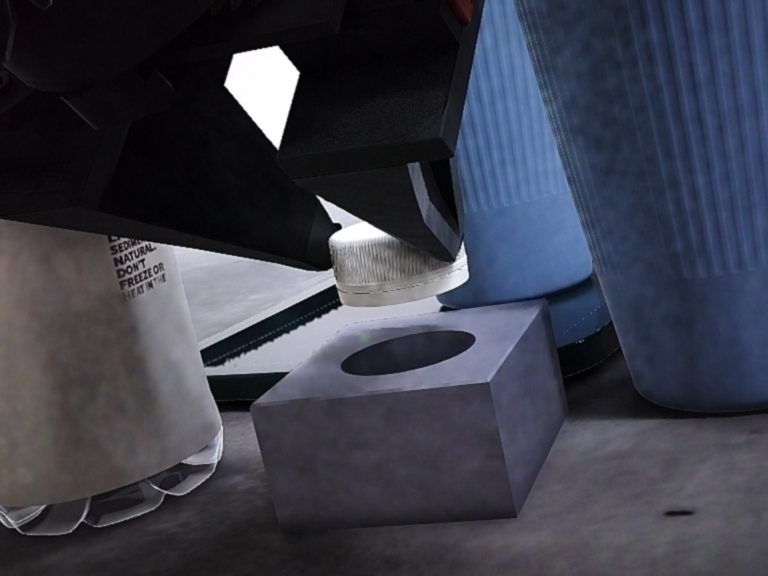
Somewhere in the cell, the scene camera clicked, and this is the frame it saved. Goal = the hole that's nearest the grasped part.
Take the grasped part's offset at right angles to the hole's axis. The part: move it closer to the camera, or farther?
Closer
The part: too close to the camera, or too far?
Too far
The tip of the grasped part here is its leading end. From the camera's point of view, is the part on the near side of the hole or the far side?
The far side.
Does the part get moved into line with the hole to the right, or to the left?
left
